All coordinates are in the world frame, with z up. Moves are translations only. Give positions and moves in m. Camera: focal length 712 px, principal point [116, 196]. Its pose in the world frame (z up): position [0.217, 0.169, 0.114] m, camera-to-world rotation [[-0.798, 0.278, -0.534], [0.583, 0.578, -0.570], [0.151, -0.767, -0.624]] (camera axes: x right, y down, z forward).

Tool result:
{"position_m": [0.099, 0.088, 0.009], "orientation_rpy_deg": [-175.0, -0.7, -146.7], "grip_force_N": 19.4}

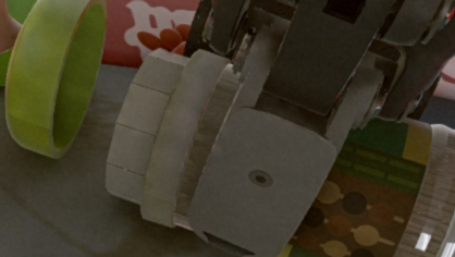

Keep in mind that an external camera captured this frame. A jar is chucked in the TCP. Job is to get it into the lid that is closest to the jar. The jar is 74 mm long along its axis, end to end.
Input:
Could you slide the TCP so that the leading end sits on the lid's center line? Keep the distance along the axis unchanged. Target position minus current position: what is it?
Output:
[-0.007, -0.006, 0.002]
